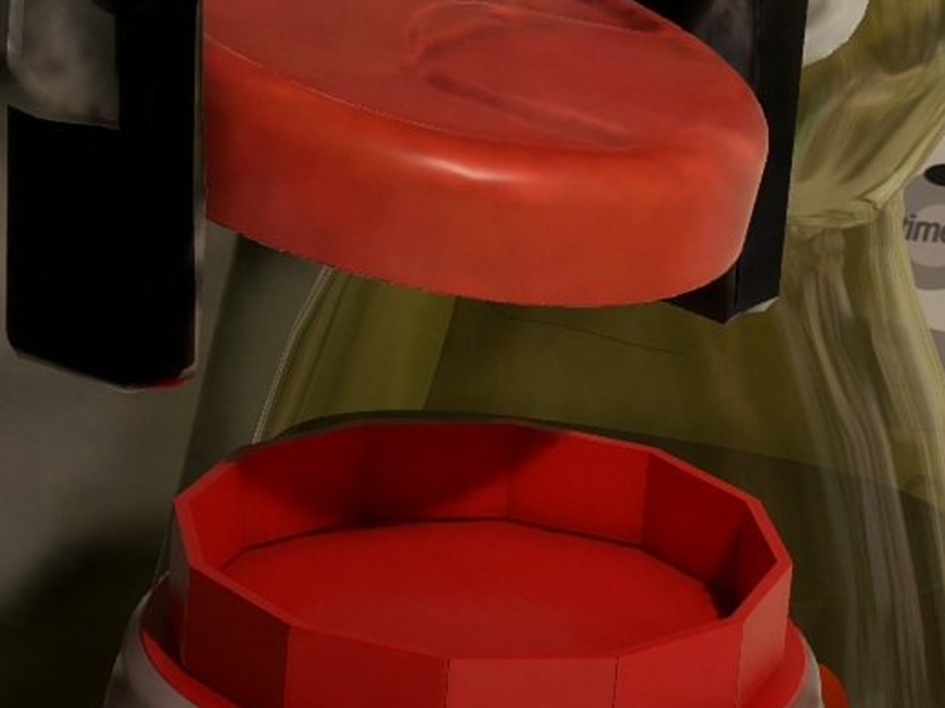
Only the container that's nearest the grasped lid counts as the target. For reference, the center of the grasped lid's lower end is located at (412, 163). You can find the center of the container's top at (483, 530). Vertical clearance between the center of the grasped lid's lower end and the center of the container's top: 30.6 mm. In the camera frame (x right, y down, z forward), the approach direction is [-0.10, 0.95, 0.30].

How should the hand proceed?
Swing the grasped lid's tail end 10° left, pivoting on its leading end. Shift the grasped lid 9.3 mm right and 16.1 mm closer to the camera. Then guide it straight on.
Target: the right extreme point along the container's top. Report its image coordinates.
(788, 549)
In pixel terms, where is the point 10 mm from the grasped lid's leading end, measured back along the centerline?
(436, 67)
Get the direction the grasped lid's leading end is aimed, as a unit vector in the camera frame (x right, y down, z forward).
[-0.27, 0.91, 0.31]
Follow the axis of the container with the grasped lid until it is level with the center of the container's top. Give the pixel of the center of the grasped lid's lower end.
(391, 459)
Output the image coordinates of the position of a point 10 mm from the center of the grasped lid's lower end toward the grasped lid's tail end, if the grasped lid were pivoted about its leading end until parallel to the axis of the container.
(419, 64)
